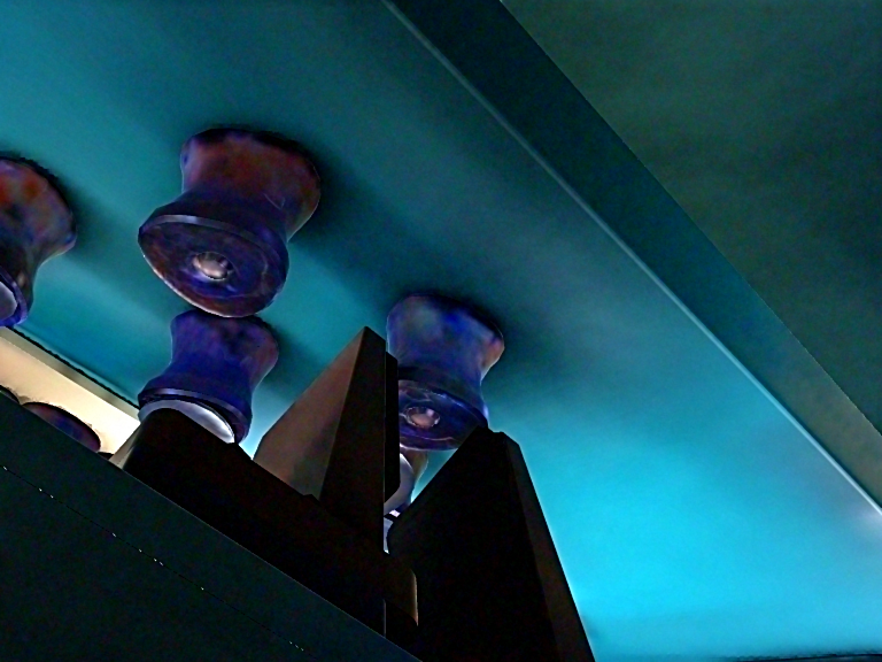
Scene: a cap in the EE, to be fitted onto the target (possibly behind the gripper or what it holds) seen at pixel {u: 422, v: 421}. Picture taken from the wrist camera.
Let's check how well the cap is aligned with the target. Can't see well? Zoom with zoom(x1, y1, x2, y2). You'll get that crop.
zoom(150, 242, 570, 662)
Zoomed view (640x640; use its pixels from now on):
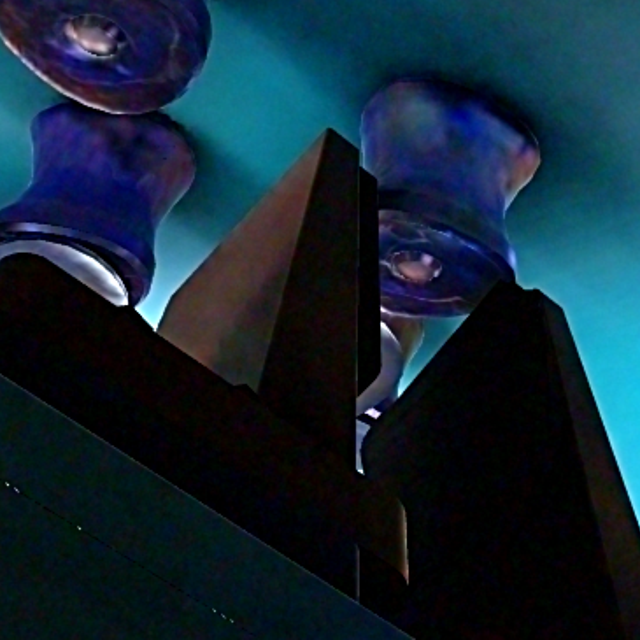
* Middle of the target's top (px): (415, 273)
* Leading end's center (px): (313, 355)
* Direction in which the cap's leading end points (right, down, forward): [0.12, -0.55, 0.83]

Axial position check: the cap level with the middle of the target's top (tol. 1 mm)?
No
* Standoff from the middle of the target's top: 13.7 mm
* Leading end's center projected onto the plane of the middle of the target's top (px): (341, 254)

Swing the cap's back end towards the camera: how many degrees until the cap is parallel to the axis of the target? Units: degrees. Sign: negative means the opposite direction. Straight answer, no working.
-18

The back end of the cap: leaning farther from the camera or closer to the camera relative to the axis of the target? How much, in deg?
Closer, 18°

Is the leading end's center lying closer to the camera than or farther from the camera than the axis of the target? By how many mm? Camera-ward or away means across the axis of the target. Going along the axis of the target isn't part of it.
Closer, 0.1 mm
